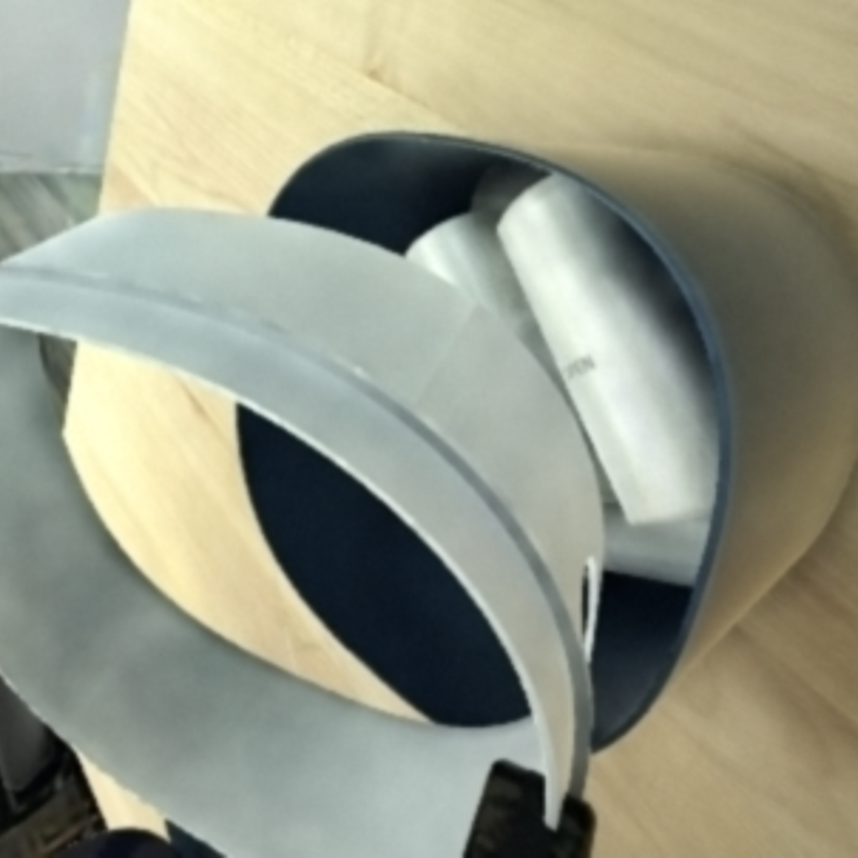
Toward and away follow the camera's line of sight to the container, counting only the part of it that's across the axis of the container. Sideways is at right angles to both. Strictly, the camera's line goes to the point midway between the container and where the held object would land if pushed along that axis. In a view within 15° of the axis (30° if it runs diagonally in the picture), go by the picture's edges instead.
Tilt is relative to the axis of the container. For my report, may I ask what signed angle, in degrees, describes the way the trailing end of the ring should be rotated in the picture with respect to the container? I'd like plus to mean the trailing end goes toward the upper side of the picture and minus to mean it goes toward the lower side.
+27°
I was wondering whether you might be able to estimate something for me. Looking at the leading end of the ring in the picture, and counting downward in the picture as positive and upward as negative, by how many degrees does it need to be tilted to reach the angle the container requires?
+27°
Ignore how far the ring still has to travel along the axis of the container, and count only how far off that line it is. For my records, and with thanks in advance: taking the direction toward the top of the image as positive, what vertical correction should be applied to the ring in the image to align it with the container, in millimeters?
+4.0 mm
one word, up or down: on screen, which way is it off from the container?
down
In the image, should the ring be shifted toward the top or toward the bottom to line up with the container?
Toward the top
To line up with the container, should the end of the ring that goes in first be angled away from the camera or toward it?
toward
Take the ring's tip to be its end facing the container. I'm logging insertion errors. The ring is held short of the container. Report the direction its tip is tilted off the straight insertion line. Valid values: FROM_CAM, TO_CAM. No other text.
FROM_CAM
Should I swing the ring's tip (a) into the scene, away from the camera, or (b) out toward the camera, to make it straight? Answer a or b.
b
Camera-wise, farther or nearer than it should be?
Farther
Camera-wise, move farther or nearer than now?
Nearer
